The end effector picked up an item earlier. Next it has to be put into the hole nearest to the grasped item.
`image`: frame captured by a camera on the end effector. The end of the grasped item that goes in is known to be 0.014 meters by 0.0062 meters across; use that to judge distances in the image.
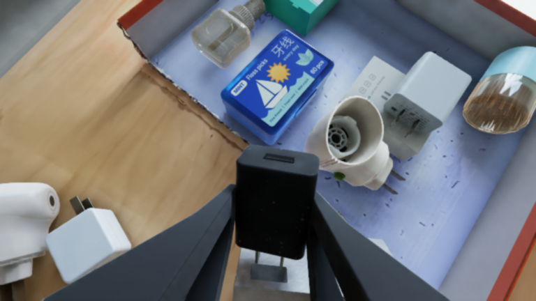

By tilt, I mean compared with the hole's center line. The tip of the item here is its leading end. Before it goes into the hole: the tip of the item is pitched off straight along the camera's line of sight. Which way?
Away from the lens
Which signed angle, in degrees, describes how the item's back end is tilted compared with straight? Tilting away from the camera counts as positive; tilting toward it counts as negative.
-7°
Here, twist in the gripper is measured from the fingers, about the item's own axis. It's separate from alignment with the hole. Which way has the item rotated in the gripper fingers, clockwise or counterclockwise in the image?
Clockwise
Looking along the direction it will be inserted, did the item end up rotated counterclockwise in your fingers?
No
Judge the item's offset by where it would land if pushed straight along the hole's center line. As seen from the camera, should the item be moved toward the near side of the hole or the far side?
near
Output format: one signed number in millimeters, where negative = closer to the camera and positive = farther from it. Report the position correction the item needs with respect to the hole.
-4.8
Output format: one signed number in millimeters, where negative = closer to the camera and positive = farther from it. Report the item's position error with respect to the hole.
4.8
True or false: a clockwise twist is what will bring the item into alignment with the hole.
False
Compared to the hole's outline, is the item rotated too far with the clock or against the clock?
with
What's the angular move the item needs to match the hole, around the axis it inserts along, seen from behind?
11 degrees counterclockwise
